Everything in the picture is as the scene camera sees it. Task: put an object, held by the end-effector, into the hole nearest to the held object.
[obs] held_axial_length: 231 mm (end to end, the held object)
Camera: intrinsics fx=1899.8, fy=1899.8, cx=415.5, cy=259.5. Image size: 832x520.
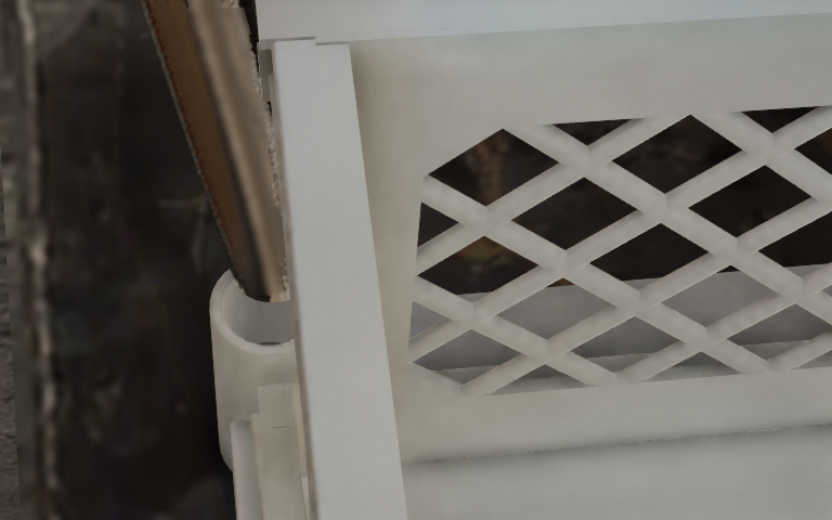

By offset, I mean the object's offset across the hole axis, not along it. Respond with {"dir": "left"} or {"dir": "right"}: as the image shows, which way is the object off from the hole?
{"dir": "right"}
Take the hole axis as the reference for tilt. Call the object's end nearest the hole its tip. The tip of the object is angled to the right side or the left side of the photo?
It is angled to the right side.
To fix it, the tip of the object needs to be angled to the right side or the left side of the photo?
It needs to be angled to the left side.
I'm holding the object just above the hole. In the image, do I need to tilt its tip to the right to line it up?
No
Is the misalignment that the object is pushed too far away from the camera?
Yes
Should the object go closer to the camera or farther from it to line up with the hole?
Closer
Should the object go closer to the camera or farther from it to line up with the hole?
Closer
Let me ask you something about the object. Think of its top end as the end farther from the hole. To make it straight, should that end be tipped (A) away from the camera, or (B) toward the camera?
B
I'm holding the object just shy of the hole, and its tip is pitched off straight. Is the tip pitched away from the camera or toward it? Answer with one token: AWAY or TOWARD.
TOWARD
